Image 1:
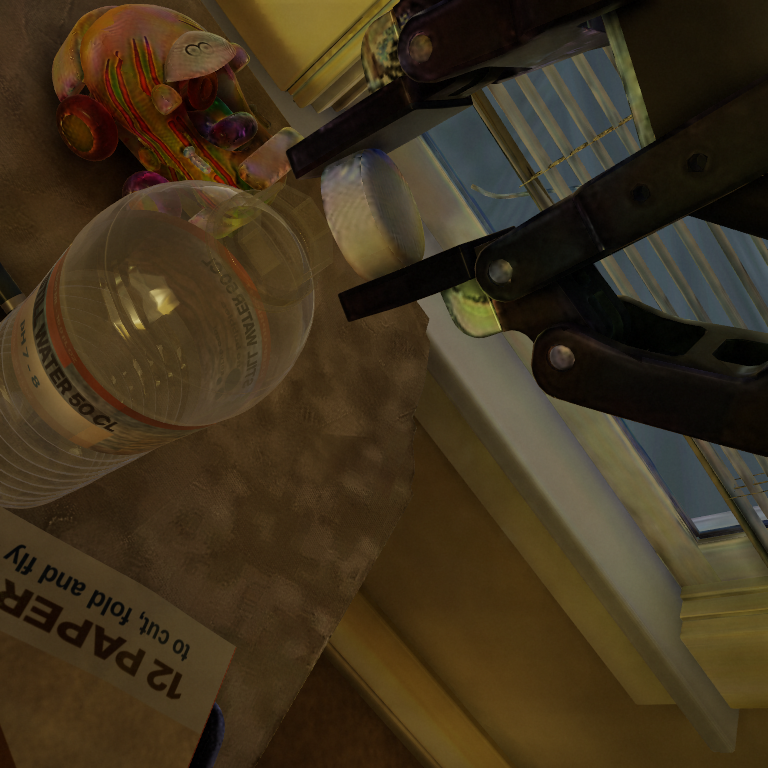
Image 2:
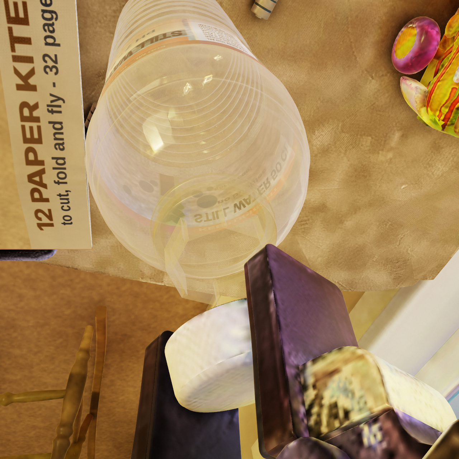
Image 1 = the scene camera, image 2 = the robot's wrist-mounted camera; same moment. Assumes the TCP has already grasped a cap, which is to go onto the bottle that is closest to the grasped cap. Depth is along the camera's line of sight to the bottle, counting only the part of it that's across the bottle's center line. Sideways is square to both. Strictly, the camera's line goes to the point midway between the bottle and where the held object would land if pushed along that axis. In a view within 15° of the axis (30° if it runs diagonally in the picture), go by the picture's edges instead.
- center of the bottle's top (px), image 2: (221, 267)
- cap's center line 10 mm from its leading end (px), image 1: (394, 207)
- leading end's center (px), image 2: (234, 334)
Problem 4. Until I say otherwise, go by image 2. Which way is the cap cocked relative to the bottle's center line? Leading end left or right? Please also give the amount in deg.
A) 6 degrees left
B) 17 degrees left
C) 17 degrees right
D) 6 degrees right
A
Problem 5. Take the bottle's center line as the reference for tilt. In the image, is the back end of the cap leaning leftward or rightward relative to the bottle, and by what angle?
Rightward, 6°
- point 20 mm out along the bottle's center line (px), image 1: (353, 187)
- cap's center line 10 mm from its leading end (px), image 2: (249, 380)
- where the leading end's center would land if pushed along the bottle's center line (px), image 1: (322, 246)
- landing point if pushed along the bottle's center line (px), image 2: (225, 293)
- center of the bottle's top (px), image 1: (296, 229)
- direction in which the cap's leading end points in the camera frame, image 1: [-0.86, 0.27, 0.42]
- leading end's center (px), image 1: (356, 223)
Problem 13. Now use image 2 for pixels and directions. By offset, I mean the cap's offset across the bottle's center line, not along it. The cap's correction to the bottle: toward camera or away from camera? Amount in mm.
Toward camera, 8 mm.
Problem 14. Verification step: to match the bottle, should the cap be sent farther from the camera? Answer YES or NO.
NO
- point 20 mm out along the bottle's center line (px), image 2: (237, 340)
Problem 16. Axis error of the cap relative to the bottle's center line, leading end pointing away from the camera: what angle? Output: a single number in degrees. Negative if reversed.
-16
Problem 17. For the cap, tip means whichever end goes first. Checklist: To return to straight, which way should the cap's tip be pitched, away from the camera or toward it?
The tip should be pitched 16° away from the camera.
